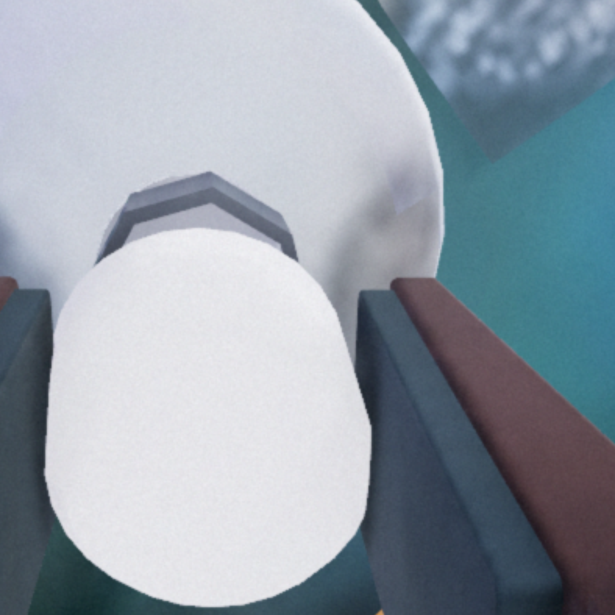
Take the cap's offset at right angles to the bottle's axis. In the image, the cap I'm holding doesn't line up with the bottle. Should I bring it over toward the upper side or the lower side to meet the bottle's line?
upper
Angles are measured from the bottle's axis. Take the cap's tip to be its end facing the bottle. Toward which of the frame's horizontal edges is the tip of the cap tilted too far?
Toward the top edge
